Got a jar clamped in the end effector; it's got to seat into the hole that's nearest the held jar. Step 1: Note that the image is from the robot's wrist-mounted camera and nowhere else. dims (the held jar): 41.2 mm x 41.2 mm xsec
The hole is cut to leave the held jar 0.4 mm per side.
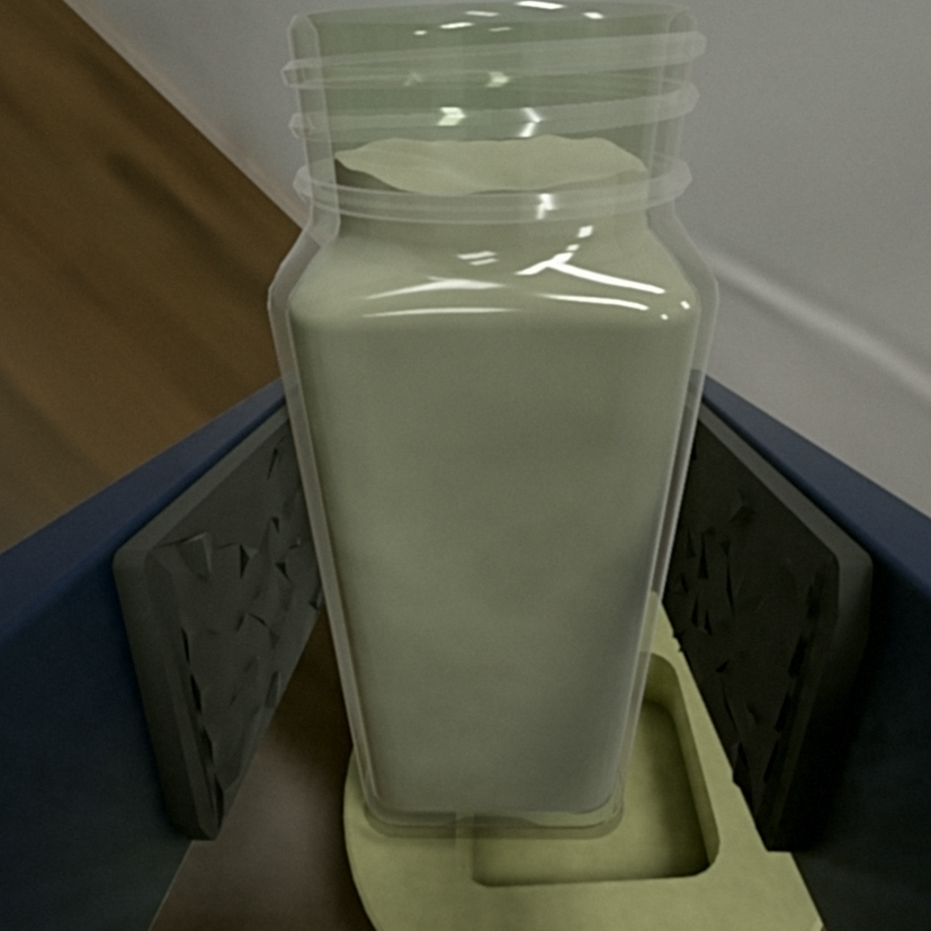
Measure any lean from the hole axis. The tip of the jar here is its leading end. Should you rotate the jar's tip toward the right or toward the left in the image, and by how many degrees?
Toward the right, 9°
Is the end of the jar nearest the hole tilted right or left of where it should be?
left
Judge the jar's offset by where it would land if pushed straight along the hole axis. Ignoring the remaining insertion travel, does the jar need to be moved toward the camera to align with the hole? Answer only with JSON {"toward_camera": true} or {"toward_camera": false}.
{"toward_camera": true}
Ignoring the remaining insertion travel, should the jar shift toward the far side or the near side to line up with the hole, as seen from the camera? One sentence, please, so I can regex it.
It should shift toward the near side.
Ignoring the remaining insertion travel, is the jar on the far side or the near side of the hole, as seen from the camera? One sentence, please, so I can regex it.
It is on the far side.
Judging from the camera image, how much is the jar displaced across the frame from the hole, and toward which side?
13.2 mm toward the left
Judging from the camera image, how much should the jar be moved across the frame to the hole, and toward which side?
13.2 mm toward the right
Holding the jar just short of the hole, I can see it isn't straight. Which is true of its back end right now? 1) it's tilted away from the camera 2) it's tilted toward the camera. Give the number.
1
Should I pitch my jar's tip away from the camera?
Yes.
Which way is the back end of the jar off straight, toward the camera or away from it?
Away from the camera, by 5°.
